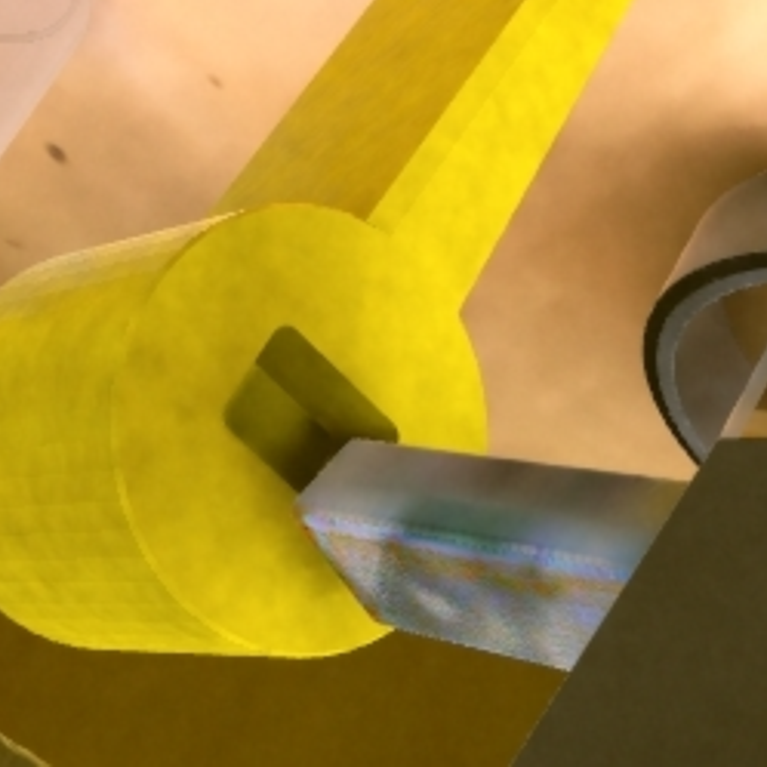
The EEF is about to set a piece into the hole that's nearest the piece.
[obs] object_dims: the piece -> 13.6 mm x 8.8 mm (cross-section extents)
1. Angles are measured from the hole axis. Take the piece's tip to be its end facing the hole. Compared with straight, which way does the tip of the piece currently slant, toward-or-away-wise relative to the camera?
Away from the camera
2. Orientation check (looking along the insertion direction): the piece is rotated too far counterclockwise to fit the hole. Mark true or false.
False
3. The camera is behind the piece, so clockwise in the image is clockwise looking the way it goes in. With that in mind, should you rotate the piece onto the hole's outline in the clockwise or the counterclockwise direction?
Rotate it in the counterclockwise direction.
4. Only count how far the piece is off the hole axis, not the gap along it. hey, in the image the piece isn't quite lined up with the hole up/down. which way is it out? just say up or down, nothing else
down
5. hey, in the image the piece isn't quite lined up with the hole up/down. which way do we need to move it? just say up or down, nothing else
up
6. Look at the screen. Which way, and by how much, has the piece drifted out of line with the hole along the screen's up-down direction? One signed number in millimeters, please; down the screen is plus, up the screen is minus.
+9 mm
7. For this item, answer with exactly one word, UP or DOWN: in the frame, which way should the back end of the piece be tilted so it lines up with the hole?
UP
